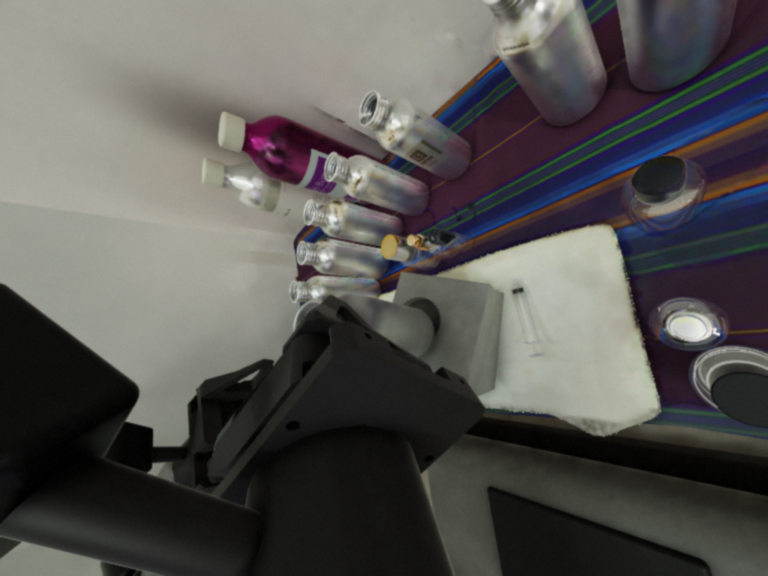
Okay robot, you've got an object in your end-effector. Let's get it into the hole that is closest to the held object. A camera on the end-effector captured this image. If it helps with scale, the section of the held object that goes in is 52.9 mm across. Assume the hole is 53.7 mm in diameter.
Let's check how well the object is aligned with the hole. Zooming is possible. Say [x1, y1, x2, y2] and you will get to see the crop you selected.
[340, 280, 460, 400]
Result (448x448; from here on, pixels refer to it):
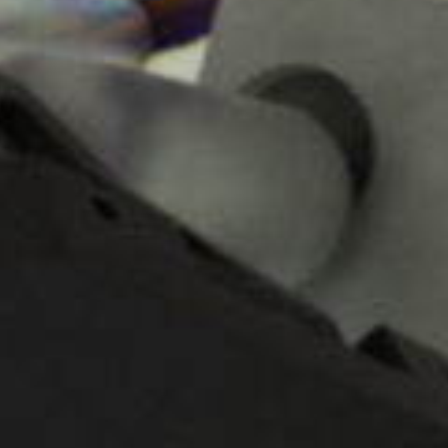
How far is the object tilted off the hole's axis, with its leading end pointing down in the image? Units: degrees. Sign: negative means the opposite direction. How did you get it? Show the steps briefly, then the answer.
Leading end at (269, 194)
50 mm back along its center line: (187, 192)
If it were straight, that would be at (181, 172)
The difference has a component of 17.4 px down in the image
At about 4.01 px/mm, that's 17.4 / 4.01 = 4.3 mm
Its rear end leans asin(4.3 / 50) = 5° that way, so its leading end points up in the image
So: -5
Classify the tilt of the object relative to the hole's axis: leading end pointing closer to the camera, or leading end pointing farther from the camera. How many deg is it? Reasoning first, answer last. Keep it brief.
If it were straight, the object would be seen about 27° from end-on
It's seen about 24° from end-on
Its rear end leans 27 - 24 = 3° closer to the camera, so its leading end points farther from the camera
So: Farther, 3°
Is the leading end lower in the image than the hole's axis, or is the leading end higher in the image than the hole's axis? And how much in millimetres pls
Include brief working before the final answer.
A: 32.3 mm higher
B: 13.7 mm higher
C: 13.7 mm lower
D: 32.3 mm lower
Leading end at (269, 194), hole at (287, 151)
Gap along the axis ≈ 4.3 mm
Pushed straight in, it lands at (275, 196)
Its miss has a component of 46.3 px down in the image
Scale that way ≈ 3.38 px/mm
Offset = 46.3 / 3.38 = 13.7 mm
So: C
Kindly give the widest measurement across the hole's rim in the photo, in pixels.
181 px
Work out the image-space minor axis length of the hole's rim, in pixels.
162 px
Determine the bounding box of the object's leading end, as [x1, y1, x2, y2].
[191, 106, 354, 286]
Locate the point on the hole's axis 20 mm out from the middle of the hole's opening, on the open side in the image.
(257, 141)
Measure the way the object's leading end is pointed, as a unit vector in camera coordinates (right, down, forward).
[0.50, 0.15, 0.85]
